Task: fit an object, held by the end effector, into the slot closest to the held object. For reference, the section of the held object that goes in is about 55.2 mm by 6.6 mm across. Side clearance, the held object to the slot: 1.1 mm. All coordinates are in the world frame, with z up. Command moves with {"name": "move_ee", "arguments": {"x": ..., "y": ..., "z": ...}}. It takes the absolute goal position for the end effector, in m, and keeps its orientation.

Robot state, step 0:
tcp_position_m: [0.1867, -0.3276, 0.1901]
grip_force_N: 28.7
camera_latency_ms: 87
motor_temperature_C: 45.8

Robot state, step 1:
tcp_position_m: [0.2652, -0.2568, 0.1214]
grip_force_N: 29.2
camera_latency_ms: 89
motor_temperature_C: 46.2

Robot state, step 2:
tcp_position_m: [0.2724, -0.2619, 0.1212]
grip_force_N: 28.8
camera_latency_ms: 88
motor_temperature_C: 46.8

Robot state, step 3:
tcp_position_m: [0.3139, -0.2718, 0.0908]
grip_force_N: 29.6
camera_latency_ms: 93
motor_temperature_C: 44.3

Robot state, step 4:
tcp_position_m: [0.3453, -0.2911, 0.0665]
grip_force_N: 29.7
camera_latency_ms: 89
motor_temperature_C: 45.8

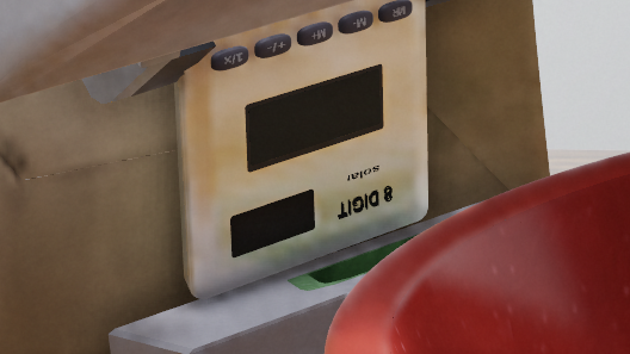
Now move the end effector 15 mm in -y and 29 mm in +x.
{"name": "move_ee", "arguments": {"x": 0.3743, "y": -0.3061, "z": 0.0665}}
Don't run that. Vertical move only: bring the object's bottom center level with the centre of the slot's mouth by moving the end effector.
{"name": "move_ee", "arguments": {"x": 0.3453, "y": -0.2911, "z": 0.0656}}
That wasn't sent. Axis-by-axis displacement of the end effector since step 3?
[0.0314, -0.0193, -0.0243]
